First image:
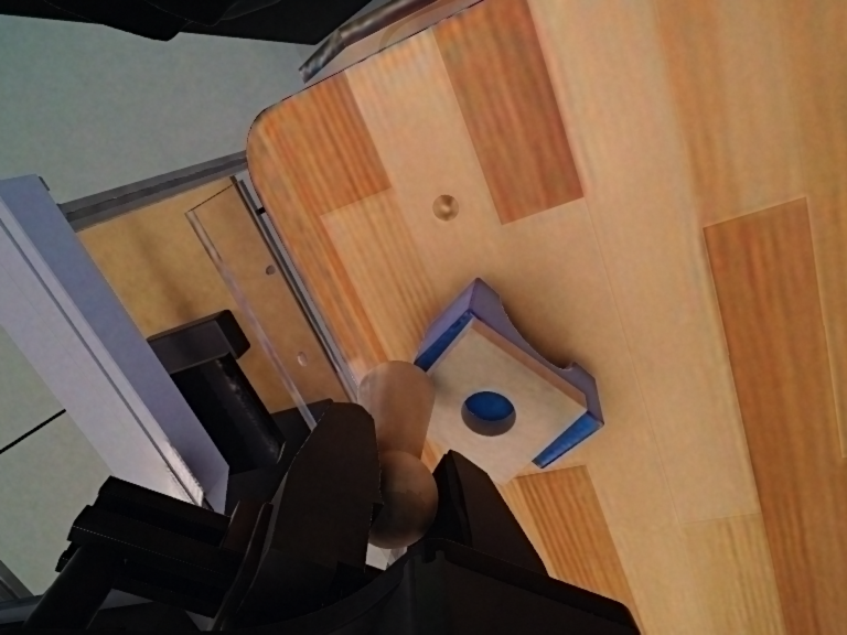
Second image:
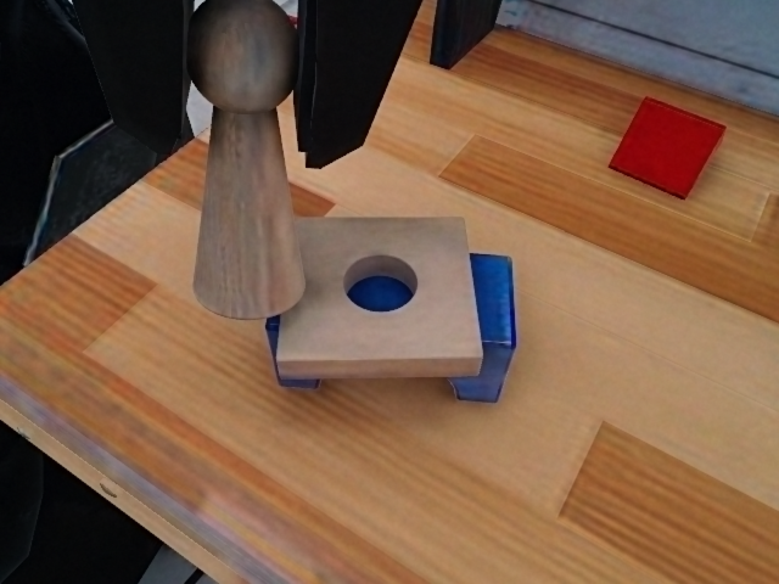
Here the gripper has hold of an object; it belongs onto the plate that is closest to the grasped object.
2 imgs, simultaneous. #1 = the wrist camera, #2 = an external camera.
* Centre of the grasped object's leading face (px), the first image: [396, 395]
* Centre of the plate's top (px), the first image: [487, 414]
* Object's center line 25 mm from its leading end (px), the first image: [394, 437]
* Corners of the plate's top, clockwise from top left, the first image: [470, 327], [589, 410], [502, 488], [394, 417]
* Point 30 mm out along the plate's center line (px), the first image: [479, 480]
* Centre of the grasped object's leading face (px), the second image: [249, 286]
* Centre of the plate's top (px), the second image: [379, 281]
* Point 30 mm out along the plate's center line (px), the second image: [380, 186]
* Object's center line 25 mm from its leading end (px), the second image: [247, 184]
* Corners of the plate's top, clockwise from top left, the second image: [289, 216], [465, 215], [484, 357], [274, 359]
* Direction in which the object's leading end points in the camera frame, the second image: [-0.11, 0.79, 0.60]
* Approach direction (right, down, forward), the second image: [-0.02, 0.62, 0.78]
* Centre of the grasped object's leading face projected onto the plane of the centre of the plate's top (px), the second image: [255, 308]
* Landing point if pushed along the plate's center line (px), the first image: [402, 381]
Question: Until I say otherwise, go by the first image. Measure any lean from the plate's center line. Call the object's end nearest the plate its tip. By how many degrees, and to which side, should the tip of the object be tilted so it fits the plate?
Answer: 10° to the right
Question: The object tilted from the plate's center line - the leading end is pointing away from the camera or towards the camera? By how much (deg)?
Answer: 11 degrees away
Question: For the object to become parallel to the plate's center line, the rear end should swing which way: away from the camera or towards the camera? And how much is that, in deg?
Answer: 11 degrees away
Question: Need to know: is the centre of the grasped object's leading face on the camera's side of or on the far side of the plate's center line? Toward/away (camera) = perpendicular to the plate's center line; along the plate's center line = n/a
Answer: Camera's side
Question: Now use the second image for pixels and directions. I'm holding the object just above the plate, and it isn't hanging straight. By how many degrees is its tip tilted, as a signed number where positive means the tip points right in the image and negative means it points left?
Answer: -7°
